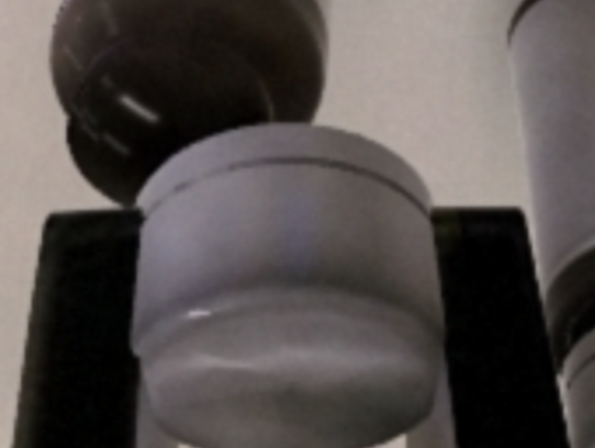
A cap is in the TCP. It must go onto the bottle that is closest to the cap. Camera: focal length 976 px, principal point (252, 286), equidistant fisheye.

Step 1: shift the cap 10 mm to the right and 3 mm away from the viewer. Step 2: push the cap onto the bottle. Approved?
Not yet. That move goes the wrong way. Swing the cap's tail end 7 deg to the left, pivoting on its leading end. Shift the cap 10 mm to the left and 3 mm away from the viewer. Then guide it straight on.
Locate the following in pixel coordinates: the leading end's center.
(283, 228)
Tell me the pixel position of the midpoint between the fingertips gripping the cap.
(286, 287)
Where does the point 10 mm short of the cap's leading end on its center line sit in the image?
(287, 347)
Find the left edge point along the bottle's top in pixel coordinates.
(65, 131)
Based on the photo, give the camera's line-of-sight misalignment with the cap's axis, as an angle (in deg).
50
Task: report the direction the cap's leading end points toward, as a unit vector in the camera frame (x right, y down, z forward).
[-0.01, -0.80, 0.60]
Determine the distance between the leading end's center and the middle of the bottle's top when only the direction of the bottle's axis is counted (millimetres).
9
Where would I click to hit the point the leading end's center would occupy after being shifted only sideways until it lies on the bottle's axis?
(144, 228)
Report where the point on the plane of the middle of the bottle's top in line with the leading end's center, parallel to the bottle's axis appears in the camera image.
(293, 148)
